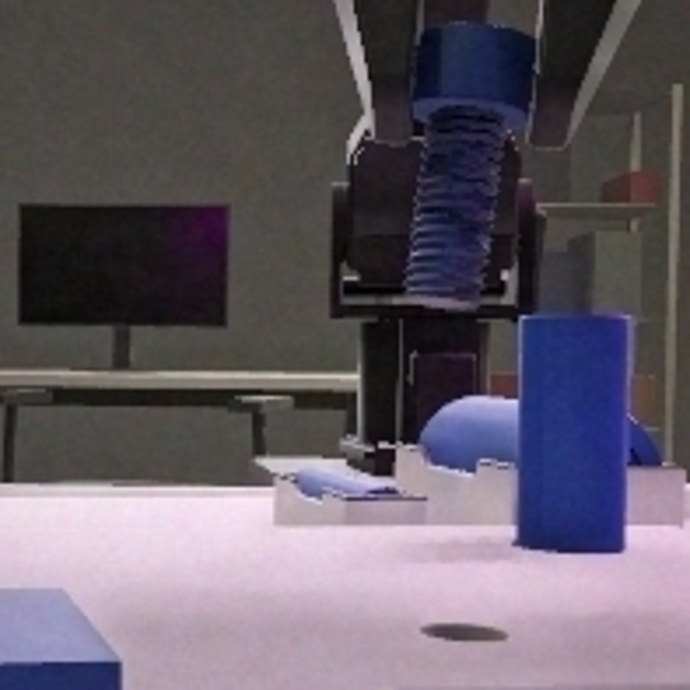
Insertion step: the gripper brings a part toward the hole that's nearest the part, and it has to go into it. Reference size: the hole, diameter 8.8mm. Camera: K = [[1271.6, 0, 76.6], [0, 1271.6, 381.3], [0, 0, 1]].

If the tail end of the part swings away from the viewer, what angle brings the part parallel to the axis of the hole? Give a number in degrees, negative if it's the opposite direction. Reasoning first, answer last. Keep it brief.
If it were straight, the part would be seen about 92° from end-on
It's seen about 98° from end-on
Its tail end leans 98 - 92 = 6° away from the viewer, so its bottom points toward the viewer
Final answer: -6

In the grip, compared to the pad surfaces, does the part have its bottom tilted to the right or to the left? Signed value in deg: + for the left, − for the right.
3

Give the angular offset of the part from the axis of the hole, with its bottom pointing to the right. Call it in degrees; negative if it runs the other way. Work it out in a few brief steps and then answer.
Bottom at [441, 302]
20 mm back along its center line: [469, 118]
If it were straight, that would be at [445, 113]
The difference has a component of 25.0 px to the right
At about 9.84 px/mm, that's 25.0 / 9.84 = 2.5 mm
Its tail end leans asin(2.5 / 20) = 7° that way, so its bottom points to the left
Final answer: -7
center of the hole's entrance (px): [464, 631]
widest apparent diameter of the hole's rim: 87 px
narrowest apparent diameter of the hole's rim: 17 px
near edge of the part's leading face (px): [441, 296]
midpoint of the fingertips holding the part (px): [481, 131]
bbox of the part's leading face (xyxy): [401, 295, 482, 310]
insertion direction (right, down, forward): [-0.01, 1.00, 0.02]
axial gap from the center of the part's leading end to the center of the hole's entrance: 35.2 mm
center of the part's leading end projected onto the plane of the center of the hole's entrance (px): [435, 633]
